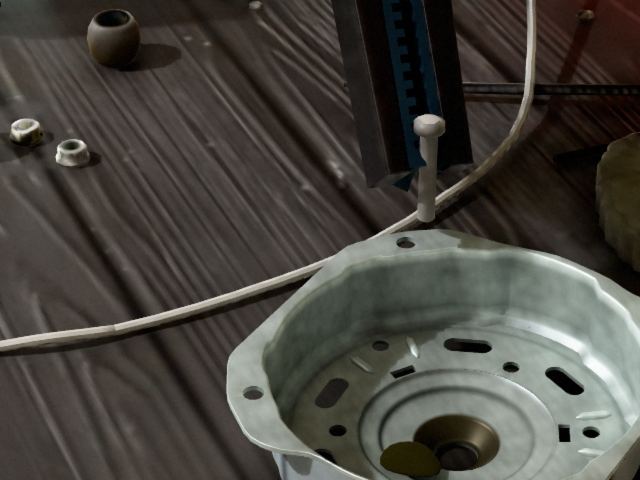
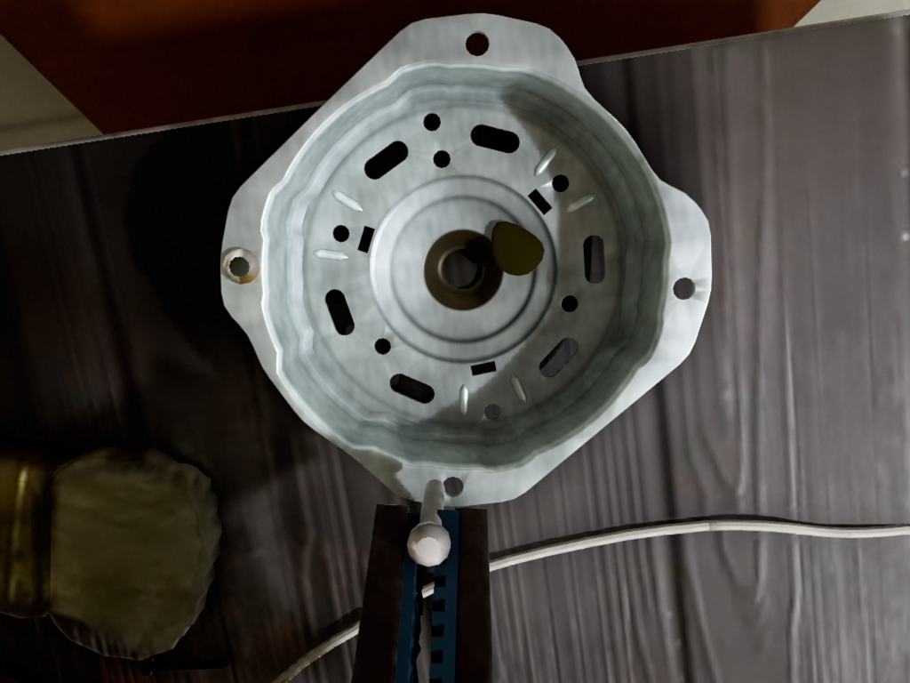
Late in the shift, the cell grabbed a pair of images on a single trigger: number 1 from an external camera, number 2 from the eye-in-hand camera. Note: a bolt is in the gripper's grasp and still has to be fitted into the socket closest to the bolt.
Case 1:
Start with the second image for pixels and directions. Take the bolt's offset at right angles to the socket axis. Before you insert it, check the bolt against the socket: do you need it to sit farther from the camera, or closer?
Farther
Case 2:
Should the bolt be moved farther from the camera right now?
Yes
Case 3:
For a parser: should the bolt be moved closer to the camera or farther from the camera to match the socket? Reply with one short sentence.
It should be moved farther from the camera.
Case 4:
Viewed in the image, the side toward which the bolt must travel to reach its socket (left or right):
Right
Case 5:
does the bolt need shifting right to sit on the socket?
yes
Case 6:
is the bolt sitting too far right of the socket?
no
